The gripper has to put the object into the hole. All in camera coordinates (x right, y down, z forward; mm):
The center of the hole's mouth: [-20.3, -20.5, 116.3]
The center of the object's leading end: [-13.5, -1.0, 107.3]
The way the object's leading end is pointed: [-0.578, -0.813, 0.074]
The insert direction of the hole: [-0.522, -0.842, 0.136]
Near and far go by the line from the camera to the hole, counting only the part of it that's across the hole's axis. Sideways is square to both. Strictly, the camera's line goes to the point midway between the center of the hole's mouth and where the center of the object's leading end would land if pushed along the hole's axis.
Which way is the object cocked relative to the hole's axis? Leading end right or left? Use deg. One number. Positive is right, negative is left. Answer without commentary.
-4
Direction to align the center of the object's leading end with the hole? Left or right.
Right
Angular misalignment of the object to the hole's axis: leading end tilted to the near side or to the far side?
Near side
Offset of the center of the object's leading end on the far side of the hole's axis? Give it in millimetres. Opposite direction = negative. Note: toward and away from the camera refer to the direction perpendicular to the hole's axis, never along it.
-5.8
